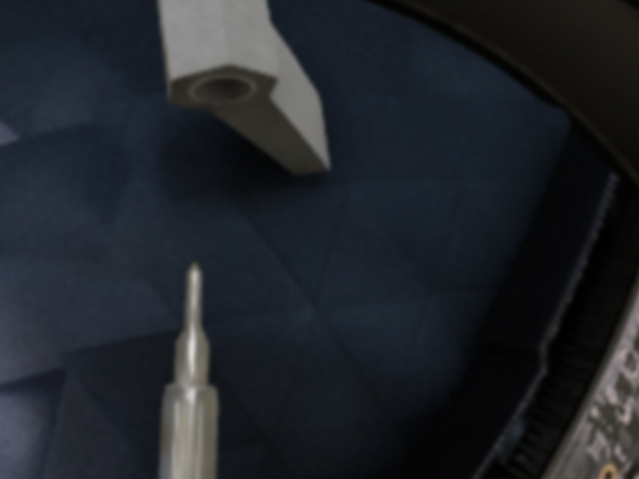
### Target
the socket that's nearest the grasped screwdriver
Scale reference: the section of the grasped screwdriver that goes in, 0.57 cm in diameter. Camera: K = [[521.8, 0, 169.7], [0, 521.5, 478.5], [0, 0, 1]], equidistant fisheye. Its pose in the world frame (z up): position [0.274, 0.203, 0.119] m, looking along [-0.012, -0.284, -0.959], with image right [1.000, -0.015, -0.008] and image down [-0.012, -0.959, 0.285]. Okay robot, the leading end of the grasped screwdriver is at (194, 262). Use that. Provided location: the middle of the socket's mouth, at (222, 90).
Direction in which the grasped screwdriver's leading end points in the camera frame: [0.03, -0.96, -0.27]
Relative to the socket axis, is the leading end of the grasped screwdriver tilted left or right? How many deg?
Right, 7°
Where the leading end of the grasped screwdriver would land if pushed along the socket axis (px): (175, 72)
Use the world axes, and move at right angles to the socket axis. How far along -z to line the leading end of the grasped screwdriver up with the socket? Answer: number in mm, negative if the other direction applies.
6.4
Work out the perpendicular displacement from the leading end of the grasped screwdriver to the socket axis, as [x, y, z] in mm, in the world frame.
[6.5, 0.5, -6.4]
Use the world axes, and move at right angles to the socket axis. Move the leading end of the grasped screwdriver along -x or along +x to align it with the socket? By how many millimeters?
+x, 6.5 mm
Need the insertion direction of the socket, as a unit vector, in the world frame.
[-0.08, 1.00, 0.00]
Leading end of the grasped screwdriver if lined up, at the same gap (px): (241, 265)
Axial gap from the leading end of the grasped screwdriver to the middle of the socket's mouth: 25.9 mm
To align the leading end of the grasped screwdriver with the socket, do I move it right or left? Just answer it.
Right
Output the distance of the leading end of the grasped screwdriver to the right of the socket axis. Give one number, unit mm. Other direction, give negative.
-5.8
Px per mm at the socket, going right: 7.3
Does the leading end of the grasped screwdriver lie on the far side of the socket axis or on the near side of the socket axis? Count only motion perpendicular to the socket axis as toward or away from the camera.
Near side
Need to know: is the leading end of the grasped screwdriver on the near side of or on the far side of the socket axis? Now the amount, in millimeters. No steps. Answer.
Near side, 7.0 mm
